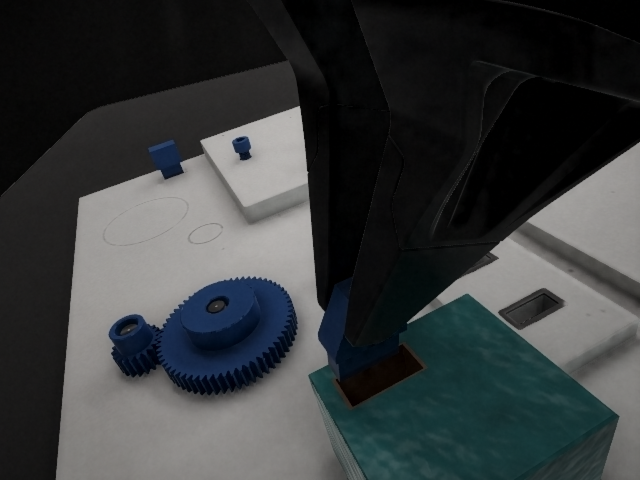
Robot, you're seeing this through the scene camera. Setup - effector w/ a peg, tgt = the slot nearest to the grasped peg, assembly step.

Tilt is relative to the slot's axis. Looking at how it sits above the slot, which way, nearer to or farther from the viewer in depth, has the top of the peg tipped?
Toward the viewer
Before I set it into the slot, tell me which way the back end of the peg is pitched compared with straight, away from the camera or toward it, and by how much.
Toward the camera by 2.0°
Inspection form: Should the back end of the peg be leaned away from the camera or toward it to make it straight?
The back end should be leaned 2.0° away from the camera.
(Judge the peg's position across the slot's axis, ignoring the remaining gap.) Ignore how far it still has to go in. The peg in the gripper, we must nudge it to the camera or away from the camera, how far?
To the camera, 1.3 mm.
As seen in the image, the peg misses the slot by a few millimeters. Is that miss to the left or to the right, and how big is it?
To the left, 3.2 mm
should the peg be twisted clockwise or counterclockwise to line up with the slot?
clockwise
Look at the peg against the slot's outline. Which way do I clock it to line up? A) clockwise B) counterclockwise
A
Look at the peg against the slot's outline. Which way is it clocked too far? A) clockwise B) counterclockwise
B
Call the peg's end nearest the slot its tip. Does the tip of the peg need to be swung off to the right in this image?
Yes.
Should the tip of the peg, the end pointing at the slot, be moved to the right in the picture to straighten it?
Yes
